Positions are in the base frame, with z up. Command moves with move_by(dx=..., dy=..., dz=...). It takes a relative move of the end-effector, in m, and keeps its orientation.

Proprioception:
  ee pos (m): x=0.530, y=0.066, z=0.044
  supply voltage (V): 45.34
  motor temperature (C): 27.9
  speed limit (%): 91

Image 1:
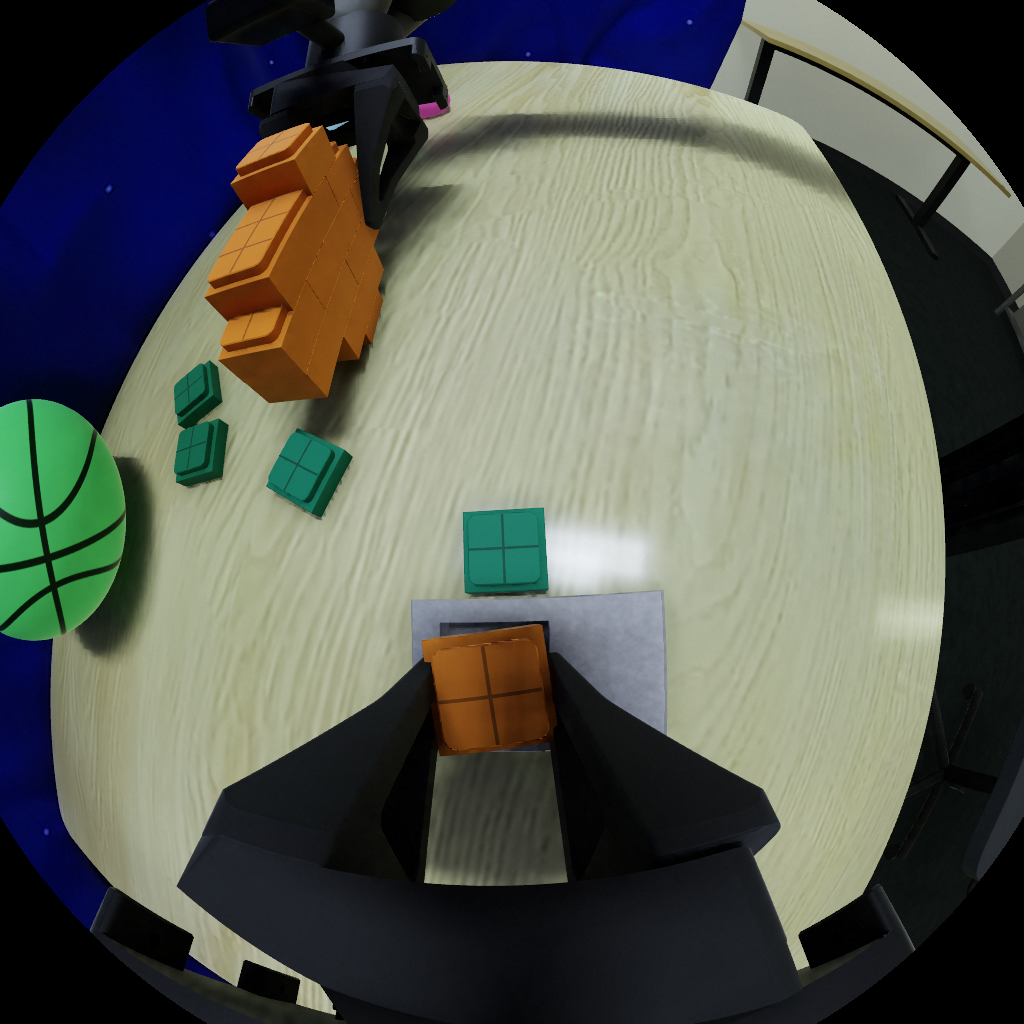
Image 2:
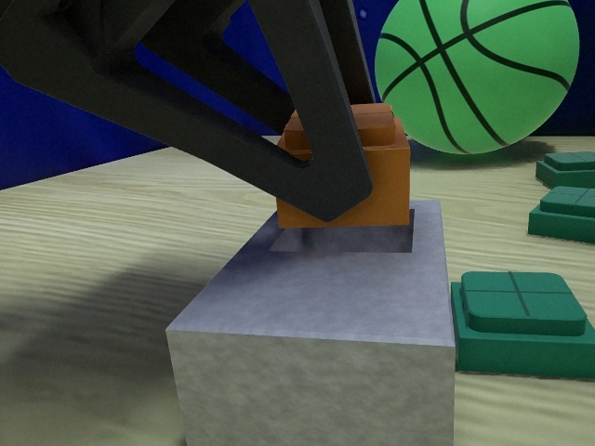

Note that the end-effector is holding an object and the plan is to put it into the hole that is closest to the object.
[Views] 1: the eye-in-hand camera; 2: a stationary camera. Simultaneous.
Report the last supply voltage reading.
45.34 V
